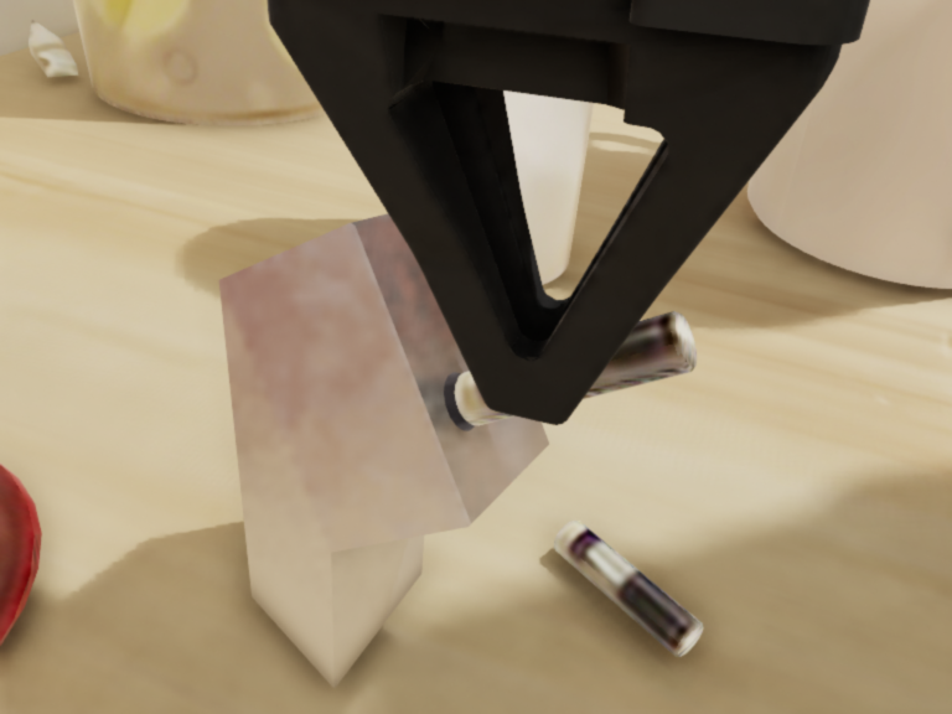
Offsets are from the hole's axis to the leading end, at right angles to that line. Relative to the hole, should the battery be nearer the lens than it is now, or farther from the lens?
Nearer

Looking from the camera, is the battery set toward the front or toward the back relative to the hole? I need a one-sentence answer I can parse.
It is set toward the back.
